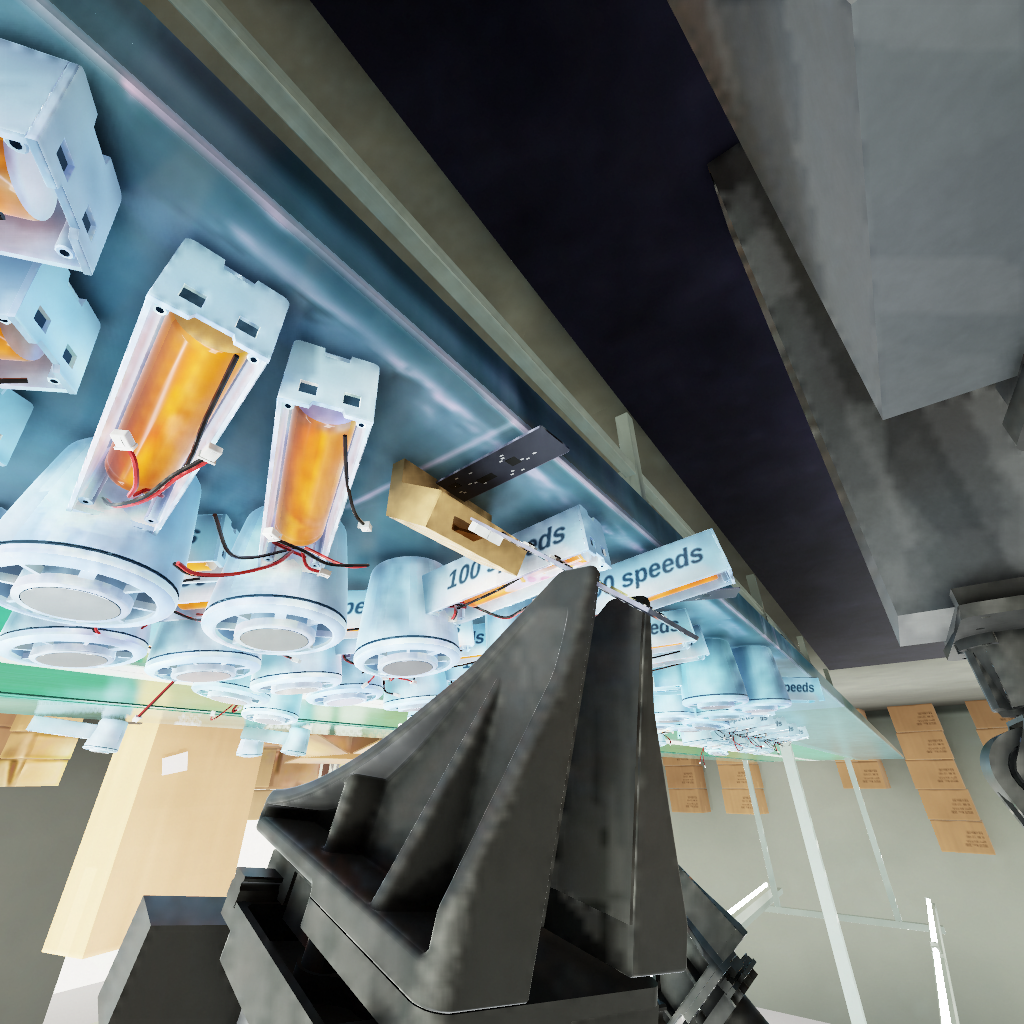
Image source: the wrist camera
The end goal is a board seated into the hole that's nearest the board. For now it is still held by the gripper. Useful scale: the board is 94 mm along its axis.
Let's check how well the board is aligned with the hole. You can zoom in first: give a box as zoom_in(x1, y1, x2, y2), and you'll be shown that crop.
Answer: zoom_in(420, 410, 650, 640)
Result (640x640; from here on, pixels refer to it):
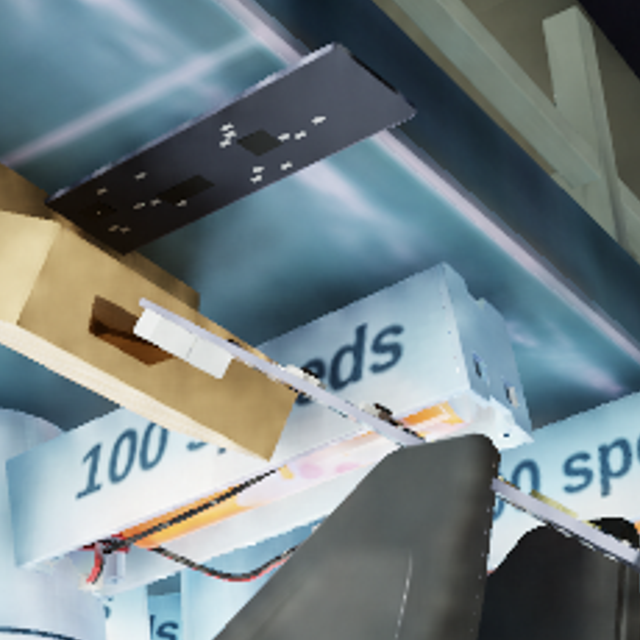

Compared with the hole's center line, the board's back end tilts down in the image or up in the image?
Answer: down

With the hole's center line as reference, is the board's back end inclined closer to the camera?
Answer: yes
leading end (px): (185, 341)
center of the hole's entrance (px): (136, 337)
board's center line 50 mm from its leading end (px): (388, 451)
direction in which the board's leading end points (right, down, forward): [-0.49, -0.20, 0.85]
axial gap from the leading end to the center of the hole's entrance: 7.9 mm
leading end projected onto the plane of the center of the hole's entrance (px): (147, 331)
